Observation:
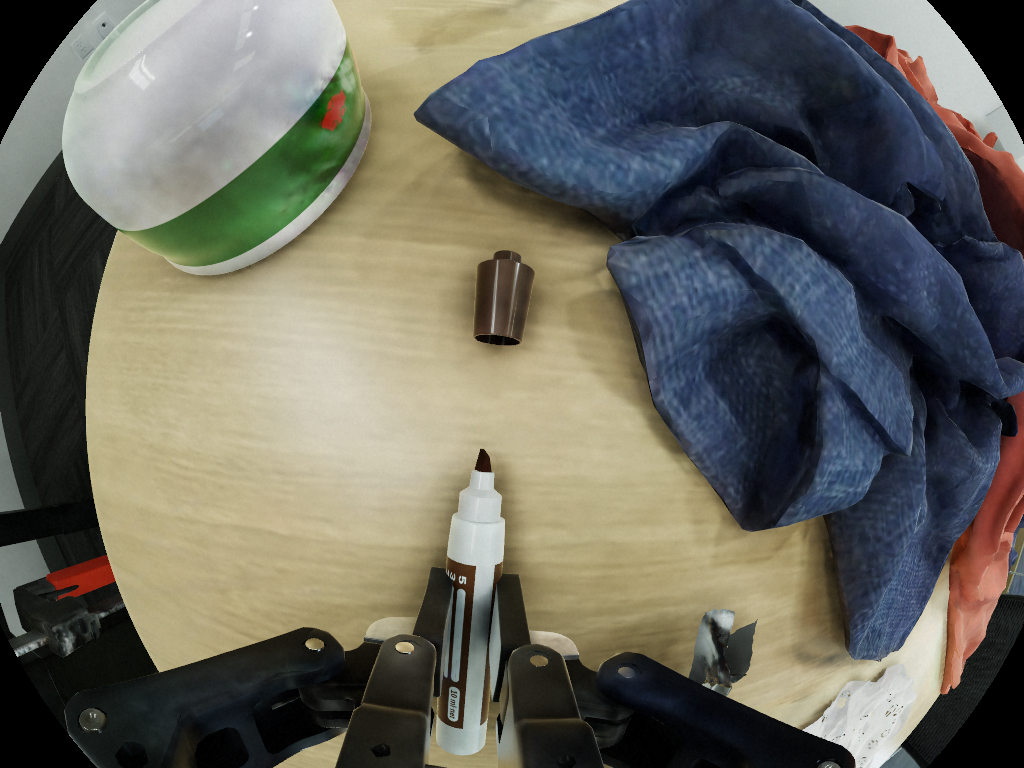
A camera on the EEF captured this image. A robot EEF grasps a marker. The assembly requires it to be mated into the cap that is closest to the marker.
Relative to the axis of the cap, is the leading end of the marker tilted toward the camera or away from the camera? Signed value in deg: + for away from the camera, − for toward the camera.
1
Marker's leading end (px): [484, 449]
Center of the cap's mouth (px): [497, 340]
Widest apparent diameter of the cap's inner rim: 45 px
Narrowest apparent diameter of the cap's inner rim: 10 px
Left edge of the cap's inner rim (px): [474, 337]
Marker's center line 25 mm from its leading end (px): [476, 530]
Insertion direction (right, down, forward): [0.11, -0.99, 0.11]
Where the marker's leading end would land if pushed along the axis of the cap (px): [497, 338]
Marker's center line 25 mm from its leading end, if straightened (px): [476, 530]
